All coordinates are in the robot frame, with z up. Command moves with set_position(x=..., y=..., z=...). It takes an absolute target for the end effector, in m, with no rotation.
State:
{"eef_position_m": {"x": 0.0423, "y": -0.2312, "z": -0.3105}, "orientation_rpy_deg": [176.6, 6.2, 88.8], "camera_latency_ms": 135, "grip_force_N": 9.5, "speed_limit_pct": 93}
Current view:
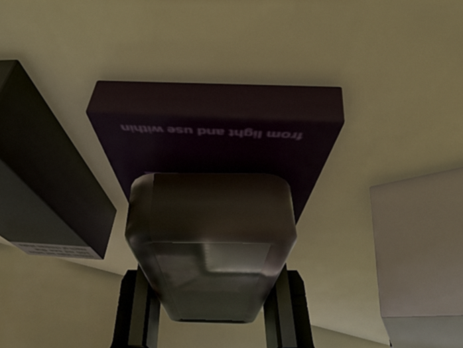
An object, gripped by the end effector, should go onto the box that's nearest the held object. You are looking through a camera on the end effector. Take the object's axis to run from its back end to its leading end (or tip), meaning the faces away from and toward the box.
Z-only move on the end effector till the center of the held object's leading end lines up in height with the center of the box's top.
set_position(x=0.0423, y=-0.2312, z=-0.3162)
